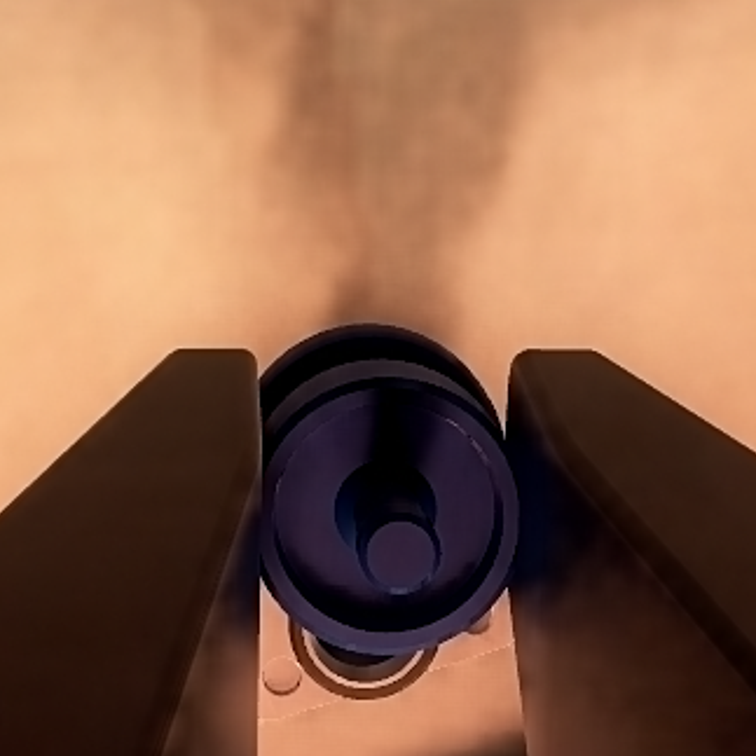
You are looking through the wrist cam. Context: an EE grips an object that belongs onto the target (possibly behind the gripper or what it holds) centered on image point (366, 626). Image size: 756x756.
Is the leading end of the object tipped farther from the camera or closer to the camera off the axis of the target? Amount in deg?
1° farther

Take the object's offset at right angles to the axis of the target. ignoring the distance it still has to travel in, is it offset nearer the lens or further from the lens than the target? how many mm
nearer the lens, 9.2 mm

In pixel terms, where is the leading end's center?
(366, 455)

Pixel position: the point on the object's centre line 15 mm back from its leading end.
(388, 519)

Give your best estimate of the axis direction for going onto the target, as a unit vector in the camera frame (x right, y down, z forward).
[-0.04, -0.07, 1.00]

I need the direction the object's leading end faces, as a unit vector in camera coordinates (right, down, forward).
[-0.04, -0.05, 1.00]

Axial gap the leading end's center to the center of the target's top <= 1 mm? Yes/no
yes

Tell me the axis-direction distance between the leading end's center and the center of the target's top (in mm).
0.7

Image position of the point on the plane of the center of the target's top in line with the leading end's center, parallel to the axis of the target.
(365, 452)

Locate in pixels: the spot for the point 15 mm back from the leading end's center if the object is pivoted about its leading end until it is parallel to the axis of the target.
(389, 526)
